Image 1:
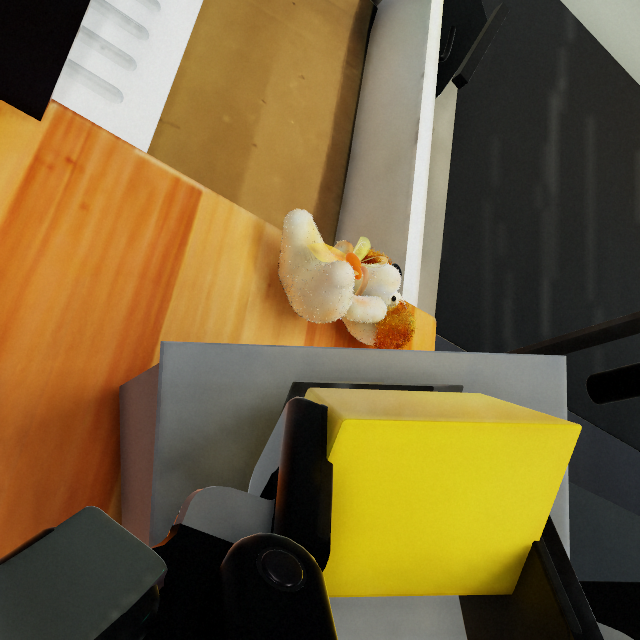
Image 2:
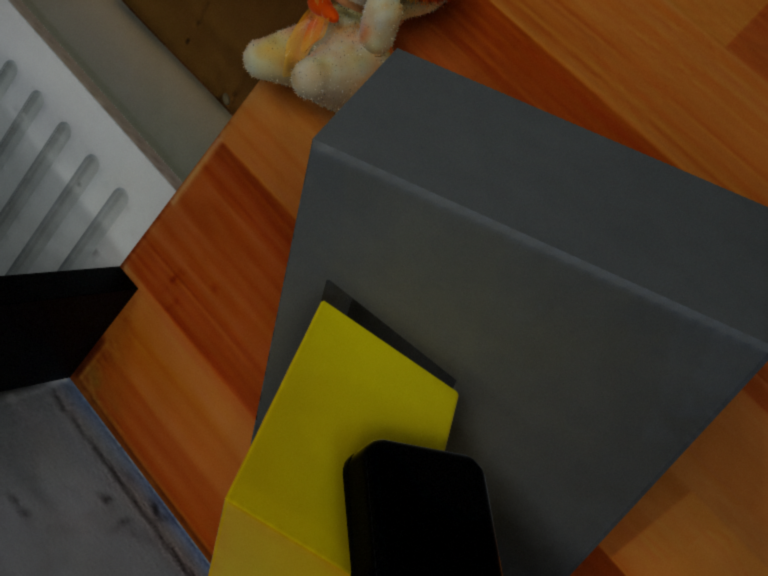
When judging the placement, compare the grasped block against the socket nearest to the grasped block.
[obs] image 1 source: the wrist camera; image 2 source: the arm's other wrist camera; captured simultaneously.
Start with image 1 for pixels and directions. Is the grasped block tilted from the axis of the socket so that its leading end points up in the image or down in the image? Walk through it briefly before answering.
Leading end at (372, 451)
30 mm back along its center line: (414, 490)
If it were straight, that would be at (406, 468)
The difference has a component of 22.7 px down in the image
At about 6.06 px/mm, that's 22.7 / 6.06 = 3.7 mm
Its back end leans asin(3.7 / 30) = 7° that way, so its leading end points up in the image
Final answer: up
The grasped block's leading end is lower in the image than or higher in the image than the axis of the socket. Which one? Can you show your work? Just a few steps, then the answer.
Leading end at (372, 451), socket at (358, 443)
Gap along the axis ≈ 5.8 mm
Pushed straight in, it lands at (367, 449)
Its miss has a component of 5.8 px down in the image
Scale that way ≈ 4.52 px/mm
Offset = 5.8 / 4.52 = 1.3 mm
Final answer: lower
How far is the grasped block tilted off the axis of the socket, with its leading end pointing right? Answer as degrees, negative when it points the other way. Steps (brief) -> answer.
Leading end at (372, 451)
30 mm back along its center line: (414, 490)
If it were straight, that would be at (406, 468)
The difference has a component of 7.8 px right
At about 5.8 px/mm, that's 7.8 / 5.8 = 1.3 mm
Its back end leans asin(1.3 / 30) = 2° that way, so its leading end points left
Final answer: -2
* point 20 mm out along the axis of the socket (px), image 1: (375, 452)
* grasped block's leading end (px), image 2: (365, 415)
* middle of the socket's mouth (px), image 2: (369, 397)
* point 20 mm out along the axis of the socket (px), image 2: (324, 478)
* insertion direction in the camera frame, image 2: [0.37, -0.60, 0.70]
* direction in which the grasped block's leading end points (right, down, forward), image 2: [0.25, -0.62, 0.75]
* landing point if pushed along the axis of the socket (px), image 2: (377, 393)
